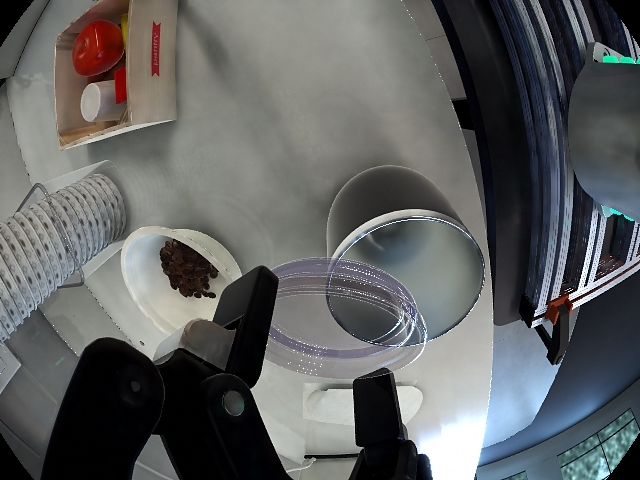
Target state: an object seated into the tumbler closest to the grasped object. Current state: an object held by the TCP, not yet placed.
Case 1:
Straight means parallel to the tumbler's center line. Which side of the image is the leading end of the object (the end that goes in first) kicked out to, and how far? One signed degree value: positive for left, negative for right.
-3°
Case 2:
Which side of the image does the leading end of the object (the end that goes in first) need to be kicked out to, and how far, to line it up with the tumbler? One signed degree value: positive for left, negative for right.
3°
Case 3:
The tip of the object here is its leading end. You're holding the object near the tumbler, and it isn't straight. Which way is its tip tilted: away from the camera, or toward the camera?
toward
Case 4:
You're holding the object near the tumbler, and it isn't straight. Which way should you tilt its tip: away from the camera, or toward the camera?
away
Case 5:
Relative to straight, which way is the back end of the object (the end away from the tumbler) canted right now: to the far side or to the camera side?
Far side
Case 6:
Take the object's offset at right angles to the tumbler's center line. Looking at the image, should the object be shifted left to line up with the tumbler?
No
